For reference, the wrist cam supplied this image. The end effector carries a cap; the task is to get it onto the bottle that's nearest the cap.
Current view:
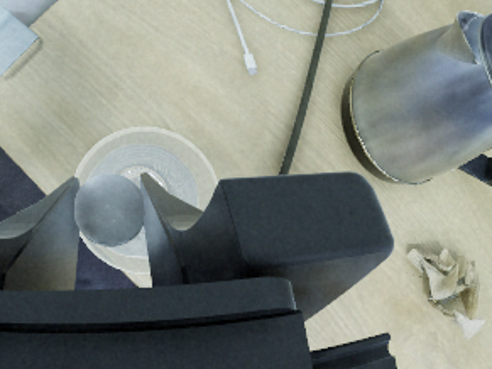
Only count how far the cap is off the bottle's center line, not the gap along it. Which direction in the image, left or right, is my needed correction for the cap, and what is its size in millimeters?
Right, 10.4 mm
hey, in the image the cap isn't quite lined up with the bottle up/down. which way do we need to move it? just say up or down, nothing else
up
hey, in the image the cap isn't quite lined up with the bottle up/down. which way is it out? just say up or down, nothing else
down
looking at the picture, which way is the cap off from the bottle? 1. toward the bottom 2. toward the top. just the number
1
